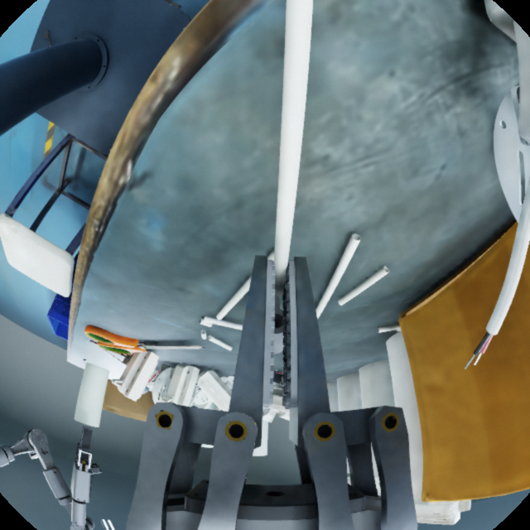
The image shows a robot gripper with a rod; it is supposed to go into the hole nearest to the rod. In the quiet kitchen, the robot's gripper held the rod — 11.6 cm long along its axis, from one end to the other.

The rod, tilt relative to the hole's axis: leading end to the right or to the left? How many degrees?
left, 1°
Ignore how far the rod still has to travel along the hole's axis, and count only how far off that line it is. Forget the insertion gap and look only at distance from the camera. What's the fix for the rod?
Move it away from the camera.
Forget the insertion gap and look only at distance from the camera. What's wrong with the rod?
Too close to the camera.
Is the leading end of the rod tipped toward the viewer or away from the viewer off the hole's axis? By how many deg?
toward, 1°
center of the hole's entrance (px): [275, 320]
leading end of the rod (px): [277, 291]
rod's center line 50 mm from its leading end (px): [286, 199]
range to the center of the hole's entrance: 14.5 cm
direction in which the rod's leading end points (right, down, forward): [-0.01, 0.62, 0.78]
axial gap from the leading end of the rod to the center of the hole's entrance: 39.2 mm
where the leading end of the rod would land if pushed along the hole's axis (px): [275, 326]
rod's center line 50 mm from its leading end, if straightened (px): [282, 200]
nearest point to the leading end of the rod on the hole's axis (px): [277, 284]
